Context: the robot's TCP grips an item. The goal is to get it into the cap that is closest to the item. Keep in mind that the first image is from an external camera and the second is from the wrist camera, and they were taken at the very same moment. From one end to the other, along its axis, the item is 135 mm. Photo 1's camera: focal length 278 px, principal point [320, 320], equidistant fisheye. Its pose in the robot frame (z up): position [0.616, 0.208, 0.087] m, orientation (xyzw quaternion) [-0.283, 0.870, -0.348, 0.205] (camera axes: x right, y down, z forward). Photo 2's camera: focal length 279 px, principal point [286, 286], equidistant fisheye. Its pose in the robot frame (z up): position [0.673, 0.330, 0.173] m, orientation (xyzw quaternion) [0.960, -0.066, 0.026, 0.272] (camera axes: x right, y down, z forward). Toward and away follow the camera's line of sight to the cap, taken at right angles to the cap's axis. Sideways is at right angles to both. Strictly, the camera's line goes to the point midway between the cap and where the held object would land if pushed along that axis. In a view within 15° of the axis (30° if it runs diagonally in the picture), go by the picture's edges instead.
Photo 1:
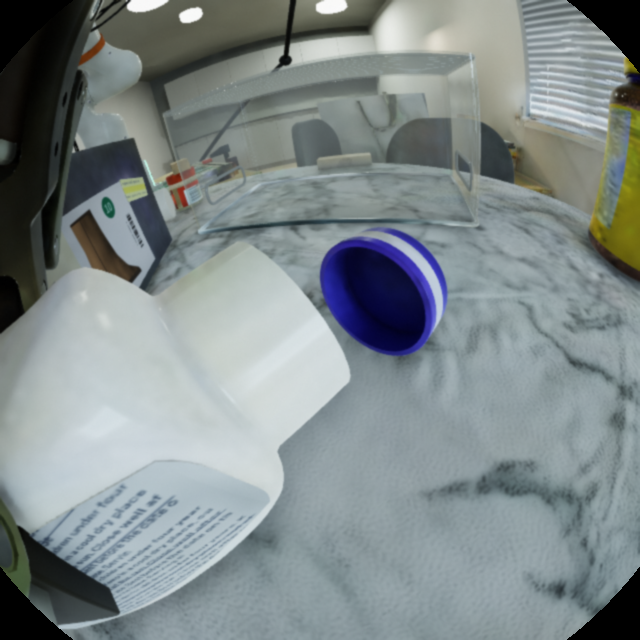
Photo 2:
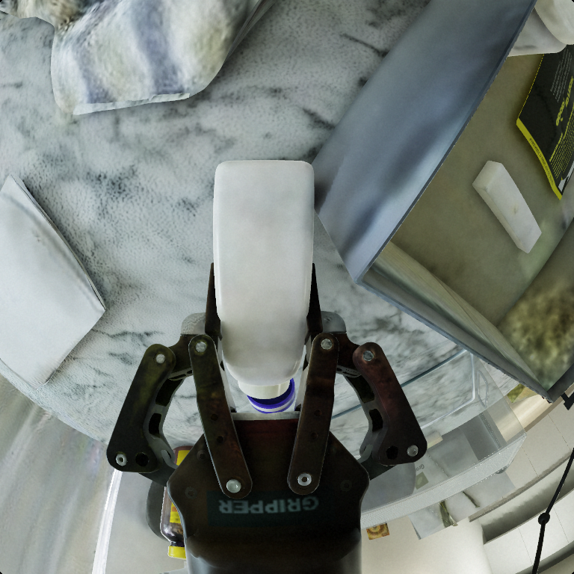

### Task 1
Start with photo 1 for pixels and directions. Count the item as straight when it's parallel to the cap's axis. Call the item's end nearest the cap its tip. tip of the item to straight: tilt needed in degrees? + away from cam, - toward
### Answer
+15°
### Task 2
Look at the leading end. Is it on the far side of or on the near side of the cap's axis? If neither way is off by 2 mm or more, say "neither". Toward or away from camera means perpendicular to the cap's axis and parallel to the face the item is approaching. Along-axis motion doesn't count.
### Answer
Near side
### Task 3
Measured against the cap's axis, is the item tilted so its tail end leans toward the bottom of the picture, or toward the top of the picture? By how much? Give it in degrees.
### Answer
0°
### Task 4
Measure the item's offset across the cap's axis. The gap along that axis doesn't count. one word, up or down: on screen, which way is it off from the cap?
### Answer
up
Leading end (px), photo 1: [286, 316]
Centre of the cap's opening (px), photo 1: [371, 302]
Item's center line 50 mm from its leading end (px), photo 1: [109, 467]
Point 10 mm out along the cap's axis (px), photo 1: [351, 320]
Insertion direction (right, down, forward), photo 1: [0.65, -0.54, 0.54]
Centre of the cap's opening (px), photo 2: [269, 385]
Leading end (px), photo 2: [263, 380]
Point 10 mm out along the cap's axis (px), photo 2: [267, 378]
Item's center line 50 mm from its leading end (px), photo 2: [263, 316]
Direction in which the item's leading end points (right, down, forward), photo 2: [-0.04, 0.91, 0.41]
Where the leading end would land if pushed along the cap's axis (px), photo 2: [270, 403]
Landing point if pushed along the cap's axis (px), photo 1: [370, 253]
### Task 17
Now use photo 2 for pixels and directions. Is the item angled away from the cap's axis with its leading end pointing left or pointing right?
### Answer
Left
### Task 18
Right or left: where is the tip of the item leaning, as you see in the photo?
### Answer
left
